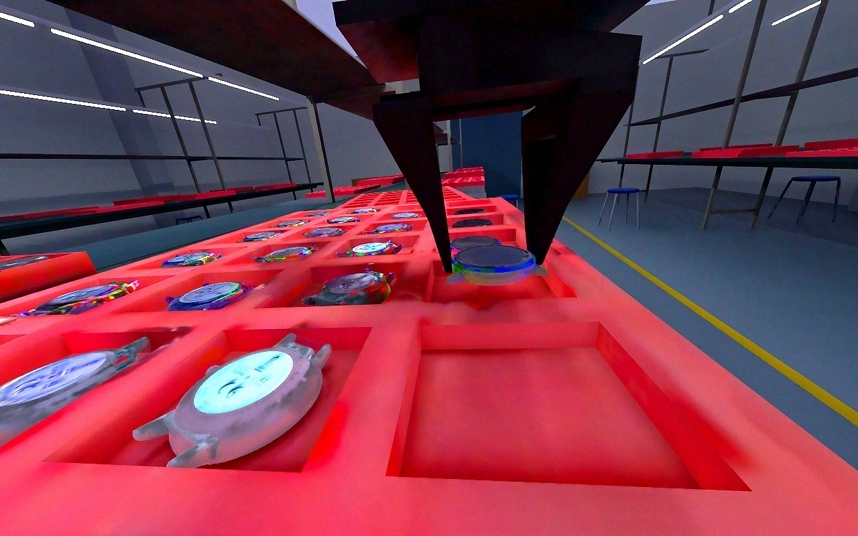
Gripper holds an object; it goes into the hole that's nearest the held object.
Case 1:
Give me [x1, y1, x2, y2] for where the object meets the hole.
[400, 130, 670, 400]
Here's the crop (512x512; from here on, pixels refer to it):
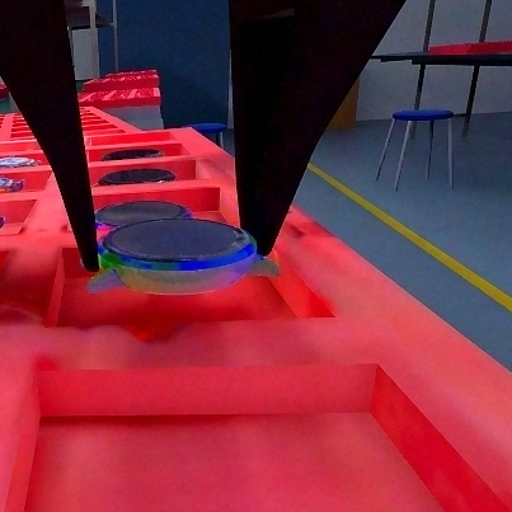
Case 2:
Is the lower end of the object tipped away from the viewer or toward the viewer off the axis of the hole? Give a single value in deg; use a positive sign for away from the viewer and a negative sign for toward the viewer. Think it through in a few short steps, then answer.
If it were straight, the object would be seen about 68° from end-on
It's seen about 69° from end-on
Its top leans 69 - 68 = 1° away from the viewer, so its lower end points toward the viewer
Final answer: -1
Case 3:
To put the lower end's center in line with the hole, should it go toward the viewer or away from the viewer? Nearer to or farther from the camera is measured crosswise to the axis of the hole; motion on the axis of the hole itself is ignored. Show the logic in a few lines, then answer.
Lower end at (173, 274), hole at (170, 276)
Gap along the axis ≈ 1.9 mm
Pushed straight in, it lands at (173, 280)
Its miss has a component of 4.3 px toward the viewer
Scale that way ≈ 1.35 px/mm
Offset = 4.3 / 1.35 = 3.2 mm
Final answer: Away
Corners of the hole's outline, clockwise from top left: (61, 248), (264, 238), (337, 318), (42, 327)
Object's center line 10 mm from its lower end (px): (173, 240)
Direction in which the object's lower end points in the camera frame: [0.08, 0.94, 0.33]
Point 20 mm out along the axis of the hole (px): (170, 208)
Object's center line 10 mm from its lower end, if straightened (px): (173, 240)
